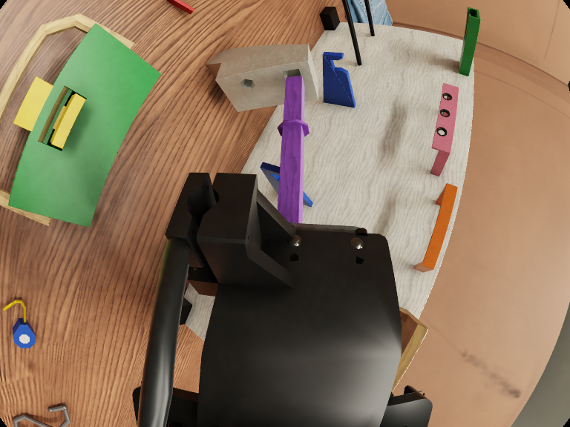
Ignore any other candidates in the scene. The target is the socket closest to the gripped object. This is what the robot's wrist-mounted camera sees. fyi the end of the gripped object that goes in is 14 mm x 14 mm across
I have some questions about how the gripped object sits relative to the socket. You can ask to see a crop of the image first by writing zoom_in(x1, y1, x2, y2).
zoom_in(250, 40, 350, 140)
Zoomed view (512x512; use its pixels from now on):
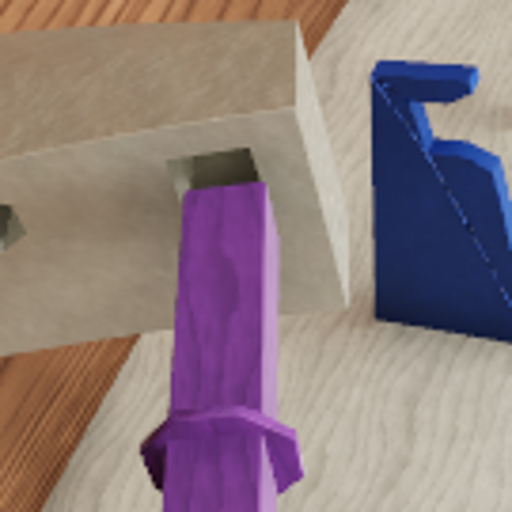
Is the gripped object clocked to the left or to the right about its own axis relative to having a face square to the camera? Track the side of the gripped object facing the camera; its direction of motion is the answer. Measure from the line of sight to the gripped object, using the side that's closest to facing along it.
Left
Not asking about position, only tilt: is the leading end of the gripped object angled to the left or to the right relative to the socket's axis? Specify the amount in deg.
1 degree left
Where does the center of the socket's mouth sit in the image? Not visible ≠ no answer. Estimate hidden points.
[217, 184]
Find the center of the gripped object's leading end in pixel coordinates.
[232, 214]
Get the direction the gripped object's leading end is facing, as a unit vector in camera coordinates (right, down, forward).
[0.05, -0.96, 0.29]
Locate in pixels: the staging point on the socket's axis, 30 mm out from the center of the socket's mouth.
[208, 301]
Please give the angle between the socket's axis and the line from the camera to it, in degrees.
41
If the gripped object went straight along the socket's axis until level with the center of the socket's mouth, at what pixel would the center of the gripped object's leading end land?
[234, 184]
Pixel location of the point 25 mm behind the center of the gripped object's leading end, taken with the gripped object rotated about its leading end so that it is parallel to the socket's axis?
[225, 315]
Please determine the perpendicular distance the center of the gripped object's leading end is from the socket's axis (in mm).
2.9
